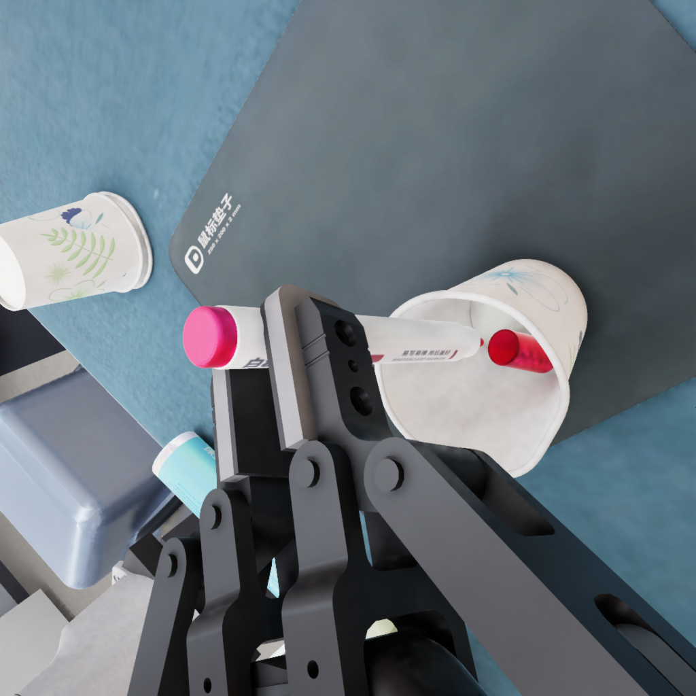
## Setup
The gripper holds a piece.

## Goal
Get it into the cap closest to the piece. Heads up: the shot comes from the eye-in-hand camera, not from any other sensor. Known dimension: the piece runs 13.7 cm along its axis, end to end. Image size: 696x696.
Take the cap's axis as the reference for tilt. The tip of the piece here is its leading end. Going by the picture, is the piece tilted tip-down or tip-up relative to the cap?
tip-up

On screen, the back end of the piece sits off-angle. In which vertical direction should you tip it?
Up

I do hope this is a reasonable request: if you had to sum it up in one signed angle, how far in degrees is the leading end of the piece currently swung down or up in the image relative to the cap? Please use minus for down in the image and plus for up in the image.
+4.9°

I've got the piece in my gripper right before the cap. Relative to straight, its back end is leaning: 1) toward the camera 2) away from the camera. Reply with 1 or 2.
1

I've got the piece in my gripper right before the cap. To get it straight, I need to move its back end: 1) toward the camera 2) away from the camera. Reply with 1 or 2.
2

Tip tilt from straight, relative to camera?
13.7° away from the camera.
